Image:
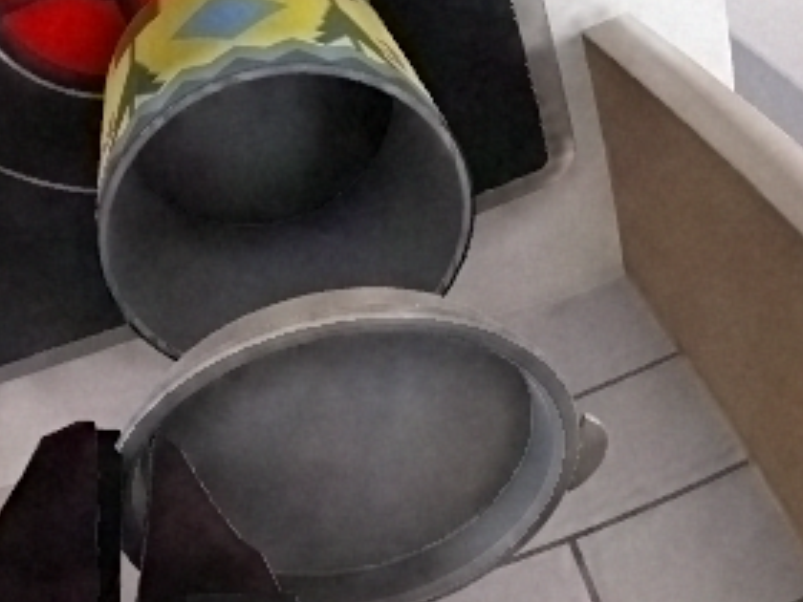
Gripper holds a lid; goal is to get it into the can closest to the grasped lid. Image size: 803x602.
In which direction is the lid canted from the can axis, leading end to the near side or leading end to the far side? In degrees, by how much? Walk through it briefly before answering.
If it were straight, the lid would be seen about 49° from end-on
It's seen about 48° from end-on
Its tail end leans 49 - 48 = 1° to the near side, so its leading end points to the far side
Answer: 1° to the far side

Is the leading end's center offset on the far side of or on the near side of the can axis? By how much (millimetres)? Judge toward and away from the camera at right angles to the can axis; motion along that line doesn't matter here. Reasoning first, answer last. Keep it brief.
Leading end at [339, 449], can at [289, 240]
Gap along the axis ≈ 35.1 mm
Pushed straight in, it lands at [305, 297]
Its miss has a component of 58.7 px to the far side
Scale that way ≈ 4.77 px/mm
Offset = 58.7 / 4.77 = 12.3 mm
Answer: 12.3 mm to the far side

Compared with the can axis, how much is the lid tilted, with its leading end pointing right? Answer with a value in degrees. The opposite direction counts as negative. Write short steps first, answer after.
Leading end at [339, 449]
10 mm back along its center line: [349, 503]
If it were straight, that would be at [351, 503]
The difference has a component of 1.8 px left
At about 7.54 px/mm, that's 1.8 / 7.54 = 0.2 mm
Its tail end leans asin(0.2 / 10) = 1° that way, so its leading end points right
Answer: 1

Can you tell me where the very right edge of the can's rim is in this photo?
[463, 195]

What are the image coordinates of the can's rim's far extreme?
[319, 368]

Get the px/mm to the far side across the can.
5.0

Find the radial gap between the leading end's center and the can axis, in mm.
12.3
